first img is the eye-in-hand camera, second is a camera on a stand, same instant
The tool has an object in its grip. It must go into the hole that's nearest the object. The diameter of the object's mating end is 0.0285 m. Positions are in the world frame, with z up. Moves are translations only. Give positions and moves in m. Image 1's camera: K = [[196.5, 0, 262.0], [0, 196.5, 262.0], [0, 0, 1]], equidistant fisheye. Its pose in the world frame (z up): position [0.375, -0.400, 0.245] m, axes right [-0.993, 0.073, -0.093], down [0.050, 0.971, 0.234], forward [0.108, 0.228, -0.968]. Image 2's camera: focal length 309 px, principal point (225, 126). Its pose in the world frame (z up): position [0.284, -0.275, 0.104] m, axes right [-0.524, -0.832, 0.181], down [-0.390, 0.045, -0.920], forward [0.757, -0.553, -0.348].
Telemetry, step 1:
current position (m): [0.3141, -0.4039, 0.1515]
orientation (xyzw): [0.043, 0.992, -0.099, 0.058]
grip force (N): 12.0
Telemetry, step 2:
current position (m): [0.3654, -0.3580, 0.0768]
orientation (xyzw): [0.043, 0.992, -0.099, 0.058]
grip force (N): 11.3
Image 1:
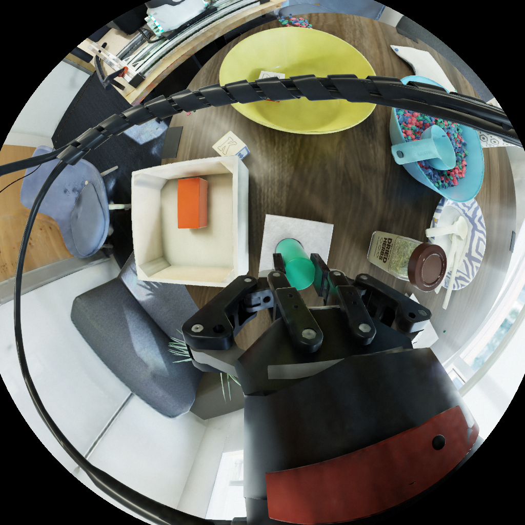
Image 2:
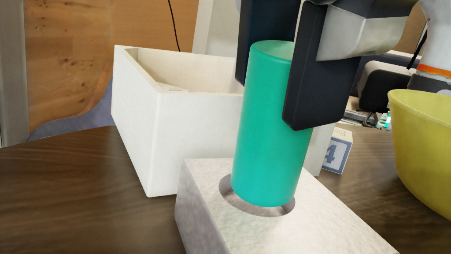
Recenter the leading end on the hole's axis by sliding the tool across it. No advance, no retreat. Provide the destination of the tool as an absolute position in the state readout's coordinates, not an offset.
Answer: [0.3648, -0.3552, 0.0768]
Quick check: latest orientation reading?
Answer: [0.043, 0.992, -0.099, 0.058]
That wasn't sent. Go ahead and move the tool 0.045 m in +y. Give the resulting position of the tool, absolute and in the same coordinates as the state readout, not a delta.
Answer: [0.3654, -0.3130, 0.0768]
